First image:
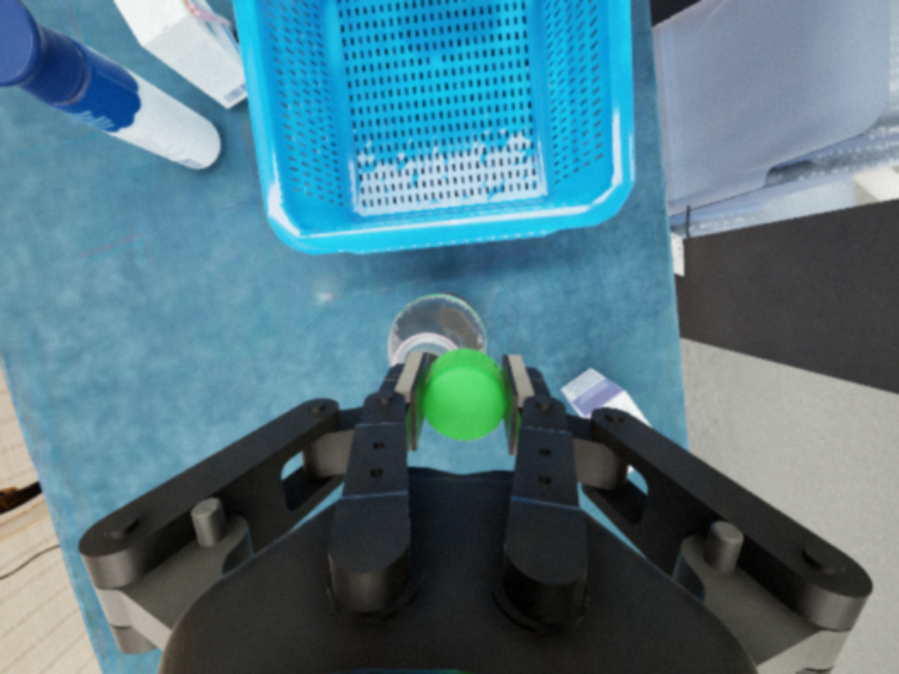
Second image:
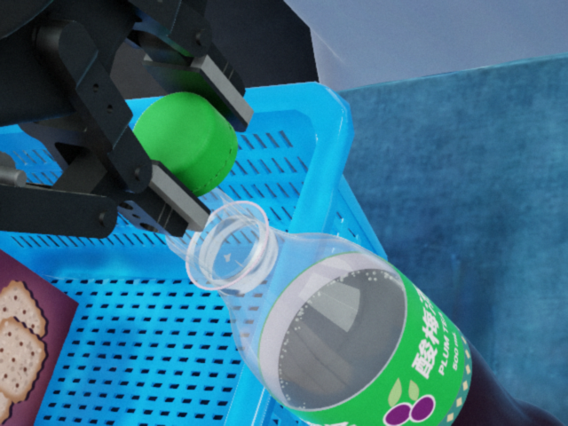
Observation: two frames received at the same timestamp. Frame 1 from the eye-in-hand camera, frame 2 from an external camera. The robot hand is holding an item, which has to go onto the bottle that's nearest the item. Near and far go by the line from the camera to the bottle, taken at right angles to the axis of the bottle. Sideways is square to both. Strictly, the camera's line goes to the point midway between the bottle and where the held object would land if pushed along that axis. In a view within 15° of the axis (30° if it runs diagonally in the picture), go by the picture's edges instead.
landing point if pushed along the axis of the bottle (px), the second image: [215, 174]
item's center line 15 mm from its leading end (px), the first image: [463, 403]

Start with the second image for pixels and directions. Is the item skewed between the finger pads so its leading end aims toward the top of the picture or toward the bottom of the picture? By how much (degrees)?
0°
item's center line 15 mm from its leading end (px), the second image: [172, 134]
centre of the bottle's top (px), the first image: [424, 377]
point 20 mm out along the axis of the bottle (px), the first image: [419, 391]
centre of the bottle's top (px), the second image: [196, 220]

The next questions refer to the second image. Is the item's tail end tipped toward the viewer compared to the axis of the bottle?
yes

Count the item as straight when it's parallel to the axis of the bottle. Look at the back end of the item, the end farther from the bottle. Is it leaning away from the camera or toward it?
Toward it
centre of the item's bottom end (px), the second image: [194, 156]
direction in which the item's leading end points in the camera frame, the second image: [0.42, 0.44, 0.79]
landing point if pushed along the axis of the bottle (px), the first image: [464, 377]
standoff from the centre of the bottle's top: 11 mm
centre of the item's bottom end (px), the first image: [464, 385]

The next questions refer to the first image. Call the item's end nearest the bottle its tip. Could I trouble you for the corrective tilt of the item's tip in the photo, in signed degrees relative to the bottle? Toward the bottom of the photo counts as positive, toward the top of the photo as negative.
+11°

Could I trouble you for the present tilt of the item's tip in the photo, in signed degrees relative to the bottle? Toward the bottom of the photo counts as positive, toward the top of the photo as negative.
-11°

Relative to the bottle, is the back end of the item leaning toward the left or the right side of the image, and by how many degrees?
Toward the left side, 2 degrees

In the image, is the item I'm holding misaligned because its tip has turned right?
Yes
